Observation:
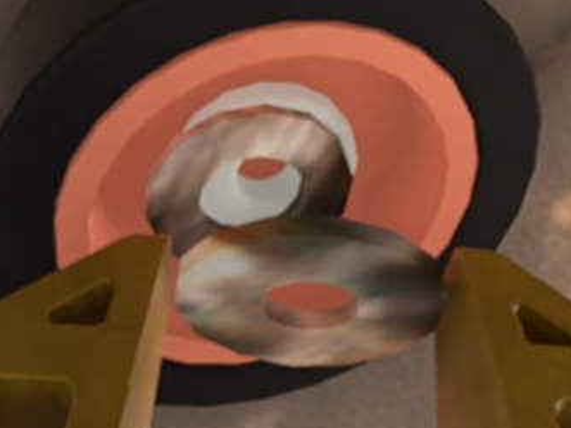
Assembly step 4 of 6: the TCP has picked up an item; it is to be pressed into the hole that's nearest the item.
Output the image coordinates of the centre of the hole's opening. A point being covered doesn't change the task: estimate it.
[274, 210]
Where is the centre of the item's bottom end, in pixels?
[311, 287]
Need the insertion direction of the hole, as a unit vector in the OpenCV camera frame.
[-0.25, -0.50, 0.83]
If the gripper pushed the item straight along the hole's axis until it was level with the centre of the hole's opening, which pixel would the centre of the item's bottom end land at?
[290, 215]
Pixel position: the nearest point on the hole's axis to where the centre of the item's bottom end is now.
[294, 282]
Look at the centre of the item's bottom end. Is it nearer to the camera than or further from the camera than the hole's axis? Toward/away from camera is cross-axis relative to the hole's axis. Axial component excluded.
Further
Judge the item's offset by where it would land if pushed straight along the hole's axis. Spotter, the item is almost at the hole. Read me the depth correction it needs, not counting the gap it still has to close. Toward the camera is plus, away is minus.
+1.6 mm
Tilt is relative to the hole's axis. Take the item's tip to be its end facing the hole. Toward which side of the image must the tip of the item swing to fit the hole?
Left
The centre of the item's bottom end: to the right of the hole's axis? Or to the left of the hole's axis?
Right
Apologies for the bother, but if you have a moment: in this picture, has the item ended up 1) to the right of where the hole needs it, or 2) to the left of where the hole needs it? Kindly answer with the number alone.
1
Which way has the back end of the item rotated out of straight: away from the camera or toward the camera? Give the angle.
Away from the camera, 12°
